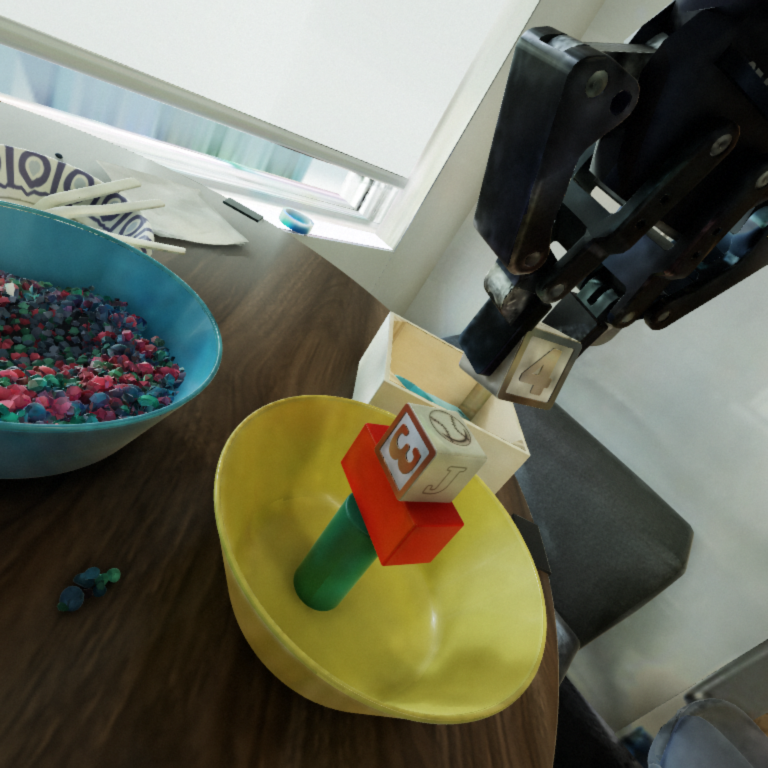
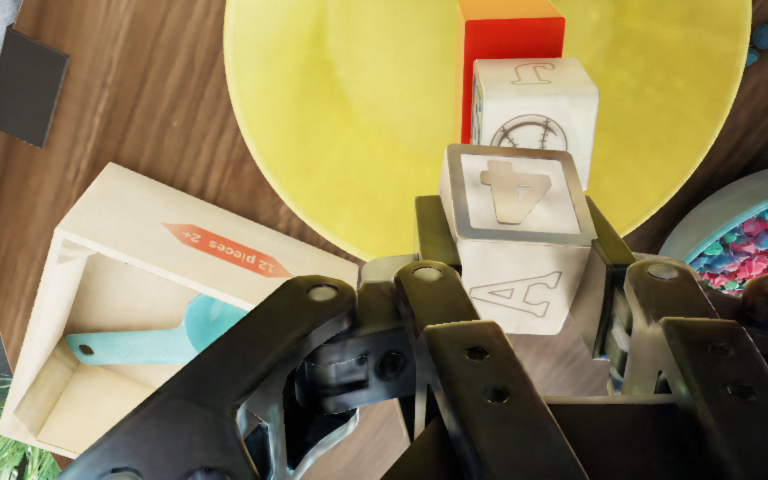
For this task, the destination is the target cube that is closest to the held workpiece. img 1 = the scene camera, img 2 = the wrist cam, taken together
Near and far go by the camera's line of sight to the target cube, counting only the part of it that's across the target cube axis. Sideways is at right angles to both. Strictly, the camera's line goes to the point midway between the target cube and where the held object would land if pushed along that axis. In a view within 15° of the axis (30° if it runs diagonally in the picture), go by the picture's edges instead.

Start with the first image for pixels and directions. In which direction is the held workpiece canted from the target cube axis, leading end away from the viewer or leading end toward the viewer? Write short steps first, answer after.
Leading end at x=502, y=388
20 mm back along its center line: x=523, y=345
If it were straight, that would be at x=532, y=352
The difference has a component of 1.5 px away from the viewer
At about 0.64 px/mm, that's 1.5 / 0.64 = 2.3 mm
Its rear end leans asin(2.3 / 20) = 7° that way, so its leading end points toward the viewer
=> Toward
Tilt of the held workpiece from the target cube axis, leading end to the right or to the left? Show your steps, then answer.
Leading end at x=502, y=388
20 mm back along its center line: x=523, y=345
If it were straight, that would be at x=532, y=352
The difference has a component of 11.2 px to the left
At about 2.52 px/mm, that's 11.2 / 2.52 = 4.4 mm
Its rear end leans asin(4.4 / 20) = 13° that way, so its leading end points to the right
=> Right
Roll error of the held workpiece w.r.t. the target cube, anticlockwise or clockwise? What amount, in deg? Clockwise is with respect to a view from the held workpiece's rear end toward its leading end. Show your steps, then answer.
Across its leading end, its midline runs from x=475, y=382 to x=527, y=394
Matched to the target cube, that would run from x=477, y=384 to x=524, y=393
So it's rolled about 7° clockwise
=> Clockwise, 7°
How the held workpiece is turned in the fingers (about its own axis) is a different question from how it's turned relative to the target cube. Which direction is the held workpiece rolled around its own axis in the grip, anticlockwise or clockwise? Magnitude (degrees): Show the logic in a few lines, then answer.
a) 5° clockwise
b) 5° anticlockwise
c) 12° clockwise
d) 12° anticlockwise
Across its leading end, its midline runs from x=475, y=382 to x=527, y=394
Square in the fingers, that would run from x=476, y=383 to x=525, y=393
So it's rolled about 5° clockwise
=> a
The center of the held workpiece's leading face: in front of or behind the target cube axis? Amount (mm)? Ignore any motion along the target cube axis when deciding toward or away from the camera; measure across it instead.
Behind, 12.1 mm
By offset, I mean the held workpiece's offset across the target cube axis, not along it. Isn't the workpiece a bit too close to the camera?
No
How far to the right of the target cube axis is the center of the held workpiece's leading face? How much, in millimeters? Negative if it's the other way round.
6.7
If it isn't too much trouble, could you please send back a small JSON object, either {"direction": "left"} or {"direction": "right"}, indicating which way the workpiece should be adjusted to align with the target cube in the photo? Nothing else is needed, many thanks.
{"direction": "left"}
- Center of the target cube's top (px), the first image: x=448, y=429
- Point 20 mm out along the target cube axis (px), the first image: x=475, y=395
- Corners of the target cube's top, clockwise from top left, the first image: x=406, y=400, x=457, y=410, x=490, y=458, x=437, y=452
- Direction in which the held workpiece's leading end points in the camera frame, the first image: [-0.36, 0.88, 0.30]
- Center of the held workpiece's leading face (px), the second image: x=495, y=194
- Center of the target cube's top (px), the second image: x=537, y=145
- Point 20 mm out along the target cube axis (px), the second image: x=549, y=178
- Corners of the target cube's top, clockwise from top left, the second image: x=482, y=93, x=601, y=91, x=587, y=193, x=477, y=194
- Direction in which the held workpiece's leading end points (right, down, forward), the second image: [-0.02, -0.71, 0.70]
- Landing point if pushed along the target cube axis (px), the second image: x=485, y=153
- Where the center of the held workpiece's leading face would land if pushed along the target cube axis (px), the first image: x=468, y=429
